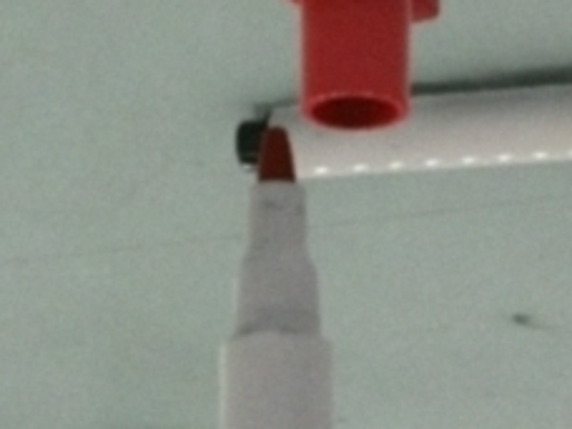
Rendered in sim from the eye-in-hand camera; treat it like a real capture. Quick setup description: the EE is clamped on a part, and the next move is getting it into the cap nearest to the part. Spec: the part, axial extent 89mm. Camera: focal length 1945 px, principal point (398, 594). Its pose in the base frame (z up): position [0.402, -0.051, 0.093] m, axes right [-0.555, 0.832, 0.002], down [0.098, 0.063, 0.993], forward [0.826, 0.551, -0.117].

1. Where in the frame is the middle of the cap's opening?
(355, 112)
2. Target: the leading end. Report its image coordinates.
(276, 128)
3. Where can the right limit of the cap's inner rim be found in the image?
(399, 113)
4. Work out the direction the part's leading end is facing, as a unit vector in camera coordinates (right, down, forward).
[-0.01, -0.99, 0.14]
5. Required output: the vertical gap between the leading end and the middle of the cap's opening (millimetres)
4
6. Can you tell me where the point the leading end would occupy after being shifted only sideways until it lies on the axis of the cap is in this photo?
(355, 154)
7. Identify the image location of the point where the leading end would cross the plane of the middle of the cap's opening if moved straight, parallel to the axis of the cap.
(276, 84)
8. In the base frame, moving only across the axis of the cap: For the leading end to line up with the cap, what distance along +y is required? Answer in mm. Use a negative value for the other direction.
+9
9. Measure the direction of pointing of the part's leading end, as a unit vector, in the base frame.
[0.02, 0.00, -1.00]
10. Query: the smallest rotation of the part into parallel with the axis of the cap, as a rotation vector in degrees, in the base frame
[0, 1, 0]
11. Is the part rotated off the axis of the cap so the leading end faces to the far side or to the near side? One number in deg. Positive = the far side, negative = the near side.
+1
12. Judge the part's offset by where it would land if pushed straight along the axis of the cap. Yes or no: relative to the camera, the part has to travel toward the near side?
No
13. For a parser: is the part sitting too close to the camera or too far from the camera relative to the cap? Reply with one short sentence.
It is too close to the camera.
